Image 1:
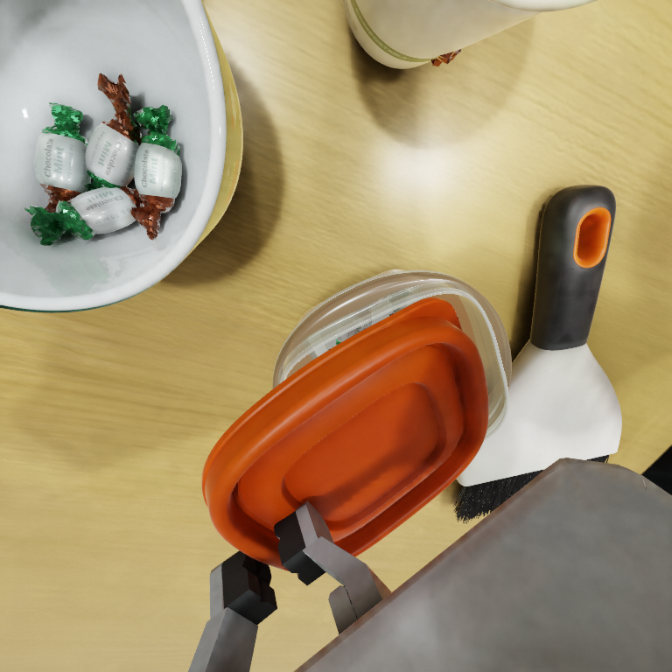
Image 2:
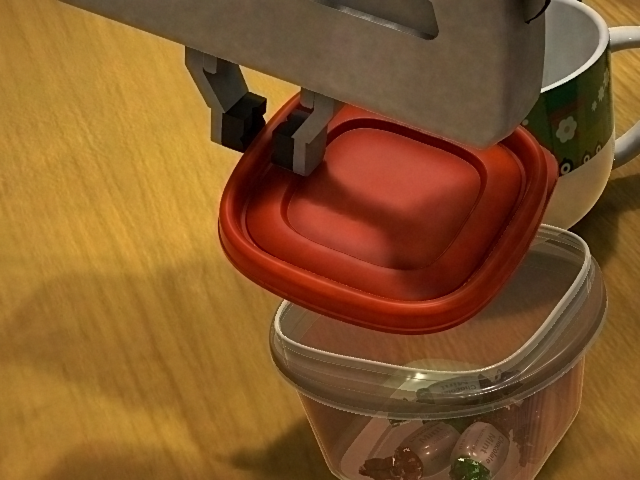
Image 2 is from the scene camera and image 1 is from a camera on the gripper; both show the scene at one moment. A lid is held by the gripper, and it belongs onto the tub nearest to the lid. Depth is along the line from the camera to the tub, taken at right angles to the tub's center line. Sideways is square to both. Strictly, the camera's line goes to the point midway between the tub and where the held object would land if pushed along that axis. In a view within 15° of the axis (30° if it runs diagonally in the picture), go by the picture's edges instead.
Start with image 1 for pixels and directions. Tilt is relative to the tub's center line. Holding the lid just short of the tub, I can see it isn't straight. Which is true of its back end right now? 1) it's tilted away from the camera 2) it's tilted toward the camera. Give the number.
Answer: 1

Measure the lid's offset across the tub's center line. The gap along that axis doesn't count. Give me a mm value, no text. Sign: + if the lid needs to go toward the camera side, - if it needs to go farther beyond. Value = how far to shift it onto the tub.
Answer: -10.7

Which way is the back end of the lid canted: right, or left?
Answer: It's canted right.

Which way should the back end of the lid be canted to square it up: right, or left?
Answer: It should be canted left.

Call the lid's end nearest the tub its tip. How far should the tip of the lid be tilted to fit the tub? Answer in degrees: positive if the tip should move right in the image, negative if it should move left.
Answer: +16°

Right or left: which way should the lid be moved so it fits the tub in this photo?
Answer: right

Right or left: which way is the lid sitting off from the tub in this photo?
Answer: left
